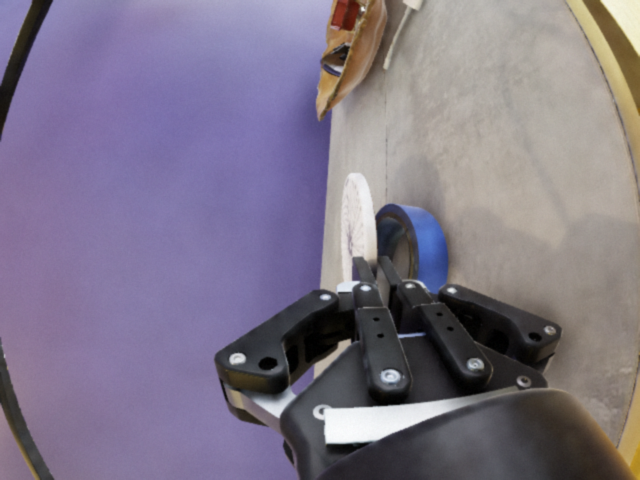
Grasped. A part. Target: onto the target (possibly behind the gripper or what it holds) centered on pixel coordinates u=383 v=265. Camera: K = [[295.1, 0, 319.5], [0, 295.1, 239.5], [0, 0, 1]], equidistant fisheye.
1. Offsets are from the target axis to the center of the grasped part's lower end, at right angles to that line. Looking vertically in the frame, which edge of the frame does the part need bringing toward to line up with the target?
The bottom edge

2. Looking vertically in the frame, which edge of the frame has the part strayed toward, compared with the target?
The top edge

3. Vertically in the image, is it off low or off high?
High

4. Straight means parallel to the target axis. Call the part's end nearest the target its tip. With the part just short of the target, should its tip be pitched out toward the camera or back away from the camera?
Back away from the camera

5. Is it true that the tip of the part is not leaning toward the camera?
No

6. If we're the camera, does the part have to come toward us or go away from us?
away from us

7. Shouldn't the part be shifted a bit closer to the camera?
No

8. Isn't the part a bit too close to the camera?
Yes

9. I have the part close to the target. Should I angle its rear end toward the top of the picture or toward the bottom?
Top

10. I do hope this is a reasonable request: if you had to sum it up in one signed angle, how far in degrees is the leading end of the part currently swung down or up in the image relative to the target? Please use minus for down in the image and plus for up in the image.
+7.6°

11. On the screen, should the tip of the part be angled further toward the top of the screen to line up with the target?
No
